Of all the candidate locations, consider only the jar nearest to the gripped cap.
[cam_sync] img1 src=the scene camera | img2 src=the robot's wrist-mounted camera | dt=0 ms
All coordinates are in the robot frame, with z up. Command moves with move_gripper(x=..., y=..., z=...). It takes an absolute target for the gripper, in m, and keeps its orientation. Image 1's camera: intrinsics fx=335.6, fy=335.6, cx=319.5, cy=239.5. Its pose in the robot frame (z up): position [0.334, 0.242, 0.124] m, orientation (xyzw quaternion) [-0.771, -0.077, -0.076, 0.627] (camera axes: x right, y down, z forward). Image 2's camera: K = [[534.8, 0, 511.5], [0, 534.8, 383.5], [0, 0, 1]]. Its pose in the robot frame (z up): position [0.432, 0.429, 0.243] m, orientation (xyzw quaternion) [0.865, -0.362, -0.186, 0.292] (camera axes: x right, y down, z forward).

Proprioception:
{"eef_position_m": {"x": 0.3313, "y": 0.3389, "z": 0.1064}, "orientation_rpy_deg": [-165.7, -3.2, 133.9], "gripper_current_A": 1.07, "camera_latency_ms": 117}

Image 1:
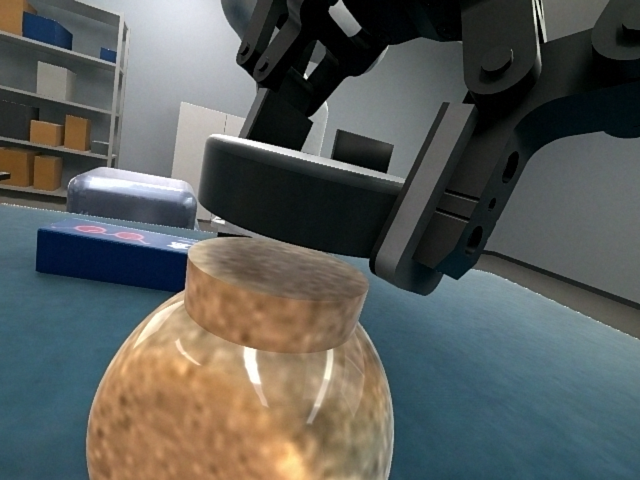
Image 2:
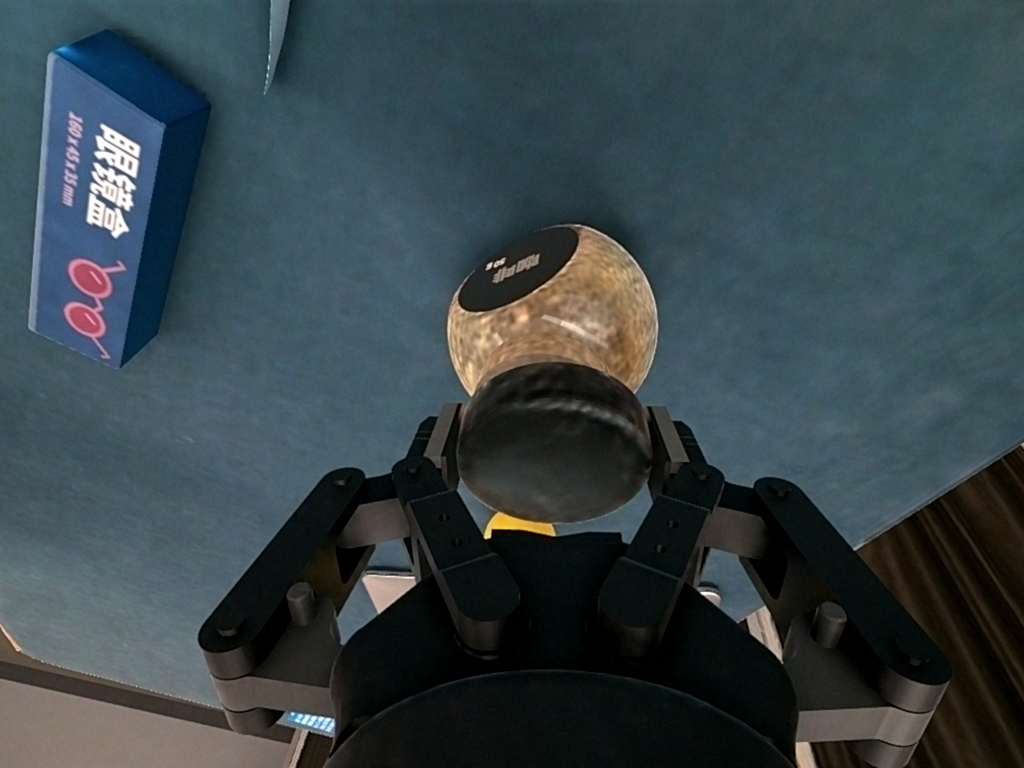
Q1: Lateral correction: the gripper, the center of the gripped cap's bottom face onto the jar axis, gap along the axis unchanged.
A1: move_gripper(x=0.3252, y=0.3392, z=0.1064)
